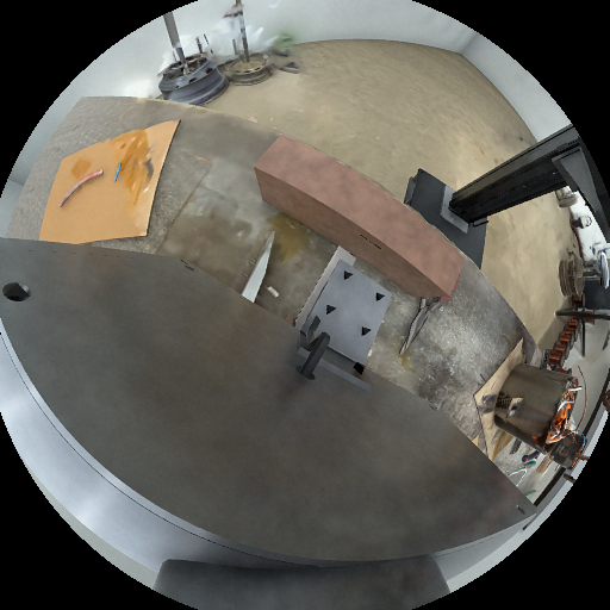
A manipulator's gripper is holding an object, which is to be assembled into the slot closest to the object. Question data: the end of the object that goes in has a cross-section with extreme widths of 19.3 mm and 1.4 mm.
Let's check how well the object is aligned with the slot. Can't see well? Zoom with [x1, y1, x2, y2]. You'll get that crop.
[300, 170, 420, 290]
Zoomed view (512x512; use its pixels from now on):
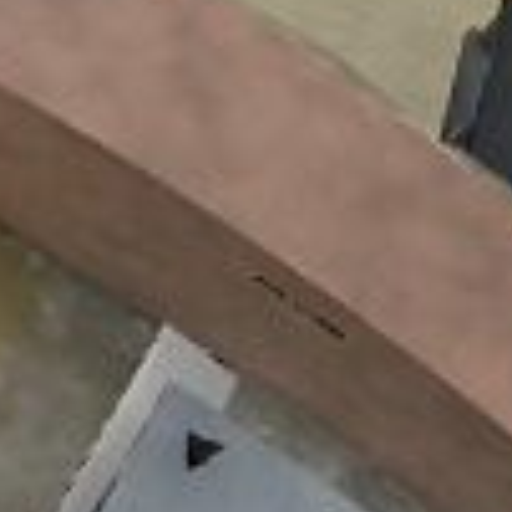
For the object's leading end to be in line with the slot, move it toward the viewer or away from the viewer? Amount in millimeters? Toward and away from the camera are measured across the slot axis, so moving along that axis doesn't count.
Unclear from this view: somewhere between 9 mm toward and 1 mm away. A closer look or another angle would help.
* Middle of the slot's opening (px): [301, 308]
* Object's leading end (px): [202, 350]
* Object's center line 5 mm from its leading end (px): [189, 373]
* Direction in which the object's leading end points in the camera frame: [0.52, -0.85, -0.02]
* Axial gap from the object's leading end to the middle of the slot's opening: 17 mm
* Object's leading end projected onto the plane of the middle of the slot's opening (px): [245, 279]
